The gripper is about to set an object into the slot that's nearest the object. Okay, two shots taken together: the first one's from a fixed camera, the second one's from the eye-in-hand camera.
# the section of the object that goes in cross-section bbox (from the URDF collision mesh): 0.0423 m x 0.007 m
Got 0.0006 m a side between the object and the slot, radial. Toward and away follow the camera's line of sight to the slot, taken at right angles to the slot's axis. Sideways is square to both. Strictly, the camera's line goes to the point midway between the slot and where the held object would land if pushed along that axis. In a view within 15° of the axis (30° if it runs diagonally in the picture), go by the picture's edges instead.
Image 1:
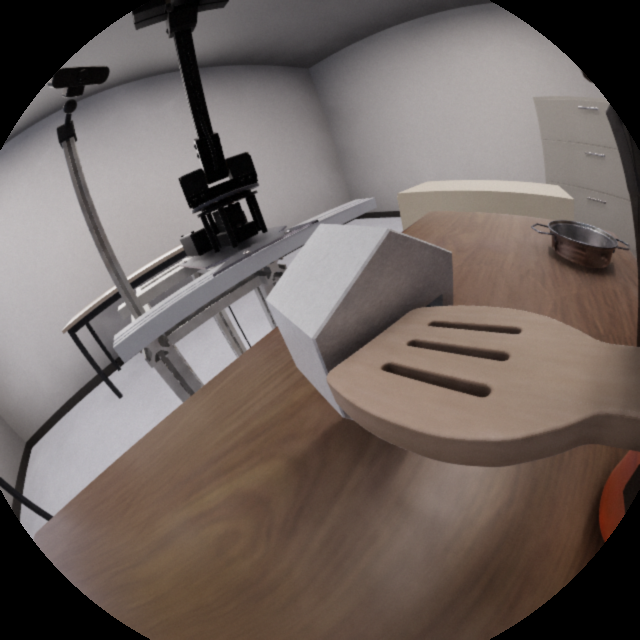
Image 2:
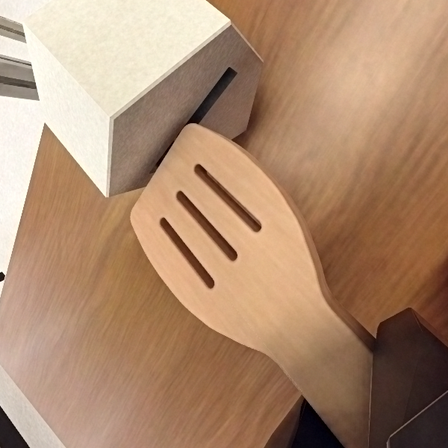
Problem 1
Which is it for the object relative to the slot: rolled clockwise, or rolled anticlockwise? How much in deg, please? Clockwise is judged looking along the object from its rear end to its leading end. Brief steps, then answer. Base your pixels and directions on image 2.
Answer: Across its leading end, its midline runs from x=135, y=213 to x=194, y=123
Matched to the slot, that would run from x=138, y=213 to x=191, y=122
So it's rolled about 4° clockwise
Answer: 4° clockwise
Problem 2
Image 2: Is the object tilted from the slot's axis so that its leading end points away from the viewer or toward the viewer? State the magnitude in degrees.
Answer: 16° away
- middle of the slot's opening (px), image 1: x=405, y=332
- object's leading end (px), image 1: x=378, y=347
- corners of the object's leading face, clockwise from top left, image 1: x=322, y=374, x=413, y=307, x=418, y=327, x=332, y=396
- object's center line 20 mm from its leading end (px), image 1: x=441, y=360
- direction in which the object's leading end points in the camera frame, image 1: [-0.52, -0.06, 0.85]
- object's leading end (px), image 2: x=163, y=170
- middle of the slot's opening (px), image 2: x=191, y=125
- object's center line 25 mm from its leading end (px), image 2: x=214, y=226
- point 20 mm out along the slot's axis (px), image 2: x=234, y=168
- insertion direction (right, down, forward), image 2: [-0.68, -0.69, 0.24]
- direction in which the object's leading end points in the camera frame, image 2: [-0.64, -0.59, 0.50]
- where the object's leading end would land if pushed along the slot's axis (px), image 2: x=154, y=160
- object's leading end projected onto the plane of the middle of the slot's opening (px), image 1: x=367, y=340
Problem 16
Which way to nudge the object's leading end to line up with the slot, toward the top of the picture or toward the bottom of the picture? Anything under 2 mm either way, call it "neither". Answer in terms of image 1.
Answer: up
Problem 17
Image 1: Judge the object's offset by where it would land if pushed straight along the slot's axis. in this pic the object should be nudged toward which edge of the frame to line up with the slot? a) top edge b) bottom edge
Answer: a
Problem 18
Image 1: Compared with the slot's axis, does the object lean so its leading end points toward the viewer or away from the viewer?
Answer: away
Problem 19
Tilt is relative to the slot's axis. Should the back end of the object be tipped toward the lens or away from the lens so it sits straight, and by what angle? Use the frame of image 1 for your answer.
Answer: Away from the lens, 7°
